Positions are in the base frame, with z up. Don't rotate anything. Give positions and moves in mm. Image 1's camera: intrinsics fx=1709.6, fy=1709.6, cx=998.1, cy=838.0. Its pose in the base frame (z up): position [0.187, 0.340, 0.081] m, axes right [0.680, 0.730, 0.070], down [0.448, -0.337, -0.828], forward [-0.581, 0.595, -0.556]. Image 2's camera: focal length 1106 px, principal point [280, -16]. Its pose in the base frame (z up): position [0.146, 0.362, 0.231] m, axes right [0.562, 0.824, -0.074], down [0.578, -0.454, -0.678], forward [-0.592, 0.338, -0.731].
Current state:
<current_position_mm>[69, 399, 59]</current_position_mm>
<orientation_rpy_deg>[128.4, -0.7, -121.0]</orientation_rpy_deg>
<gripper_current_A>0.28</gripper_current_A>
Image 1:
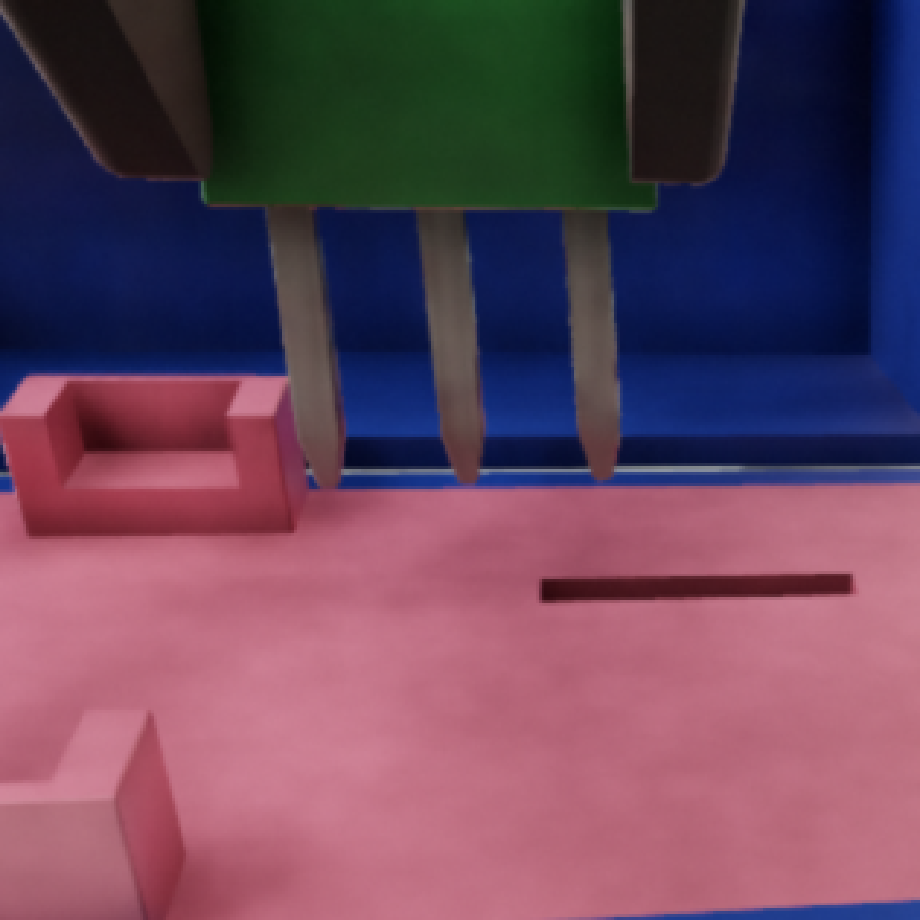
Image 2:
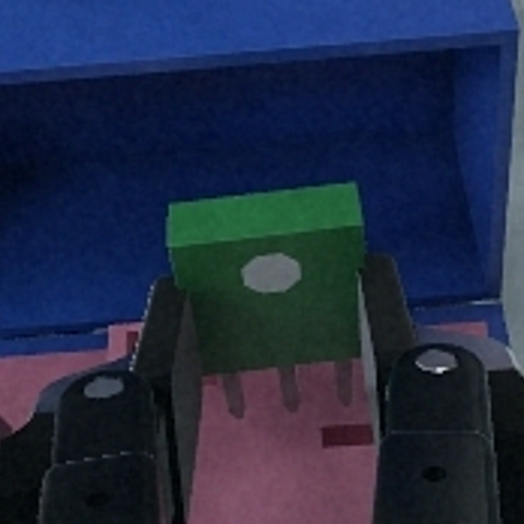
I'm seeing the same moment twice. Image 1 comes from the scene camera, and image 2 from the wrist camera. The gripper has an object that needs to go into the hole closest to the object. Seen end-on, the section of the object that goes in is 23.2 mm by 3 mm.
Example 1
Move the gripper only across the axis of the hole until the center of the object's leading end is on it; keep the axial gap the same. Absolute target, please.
[80, 412, 59]

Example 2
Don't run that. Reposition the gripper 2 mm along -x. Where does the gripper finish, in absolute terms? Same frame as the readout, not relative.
[67, 399, 59]
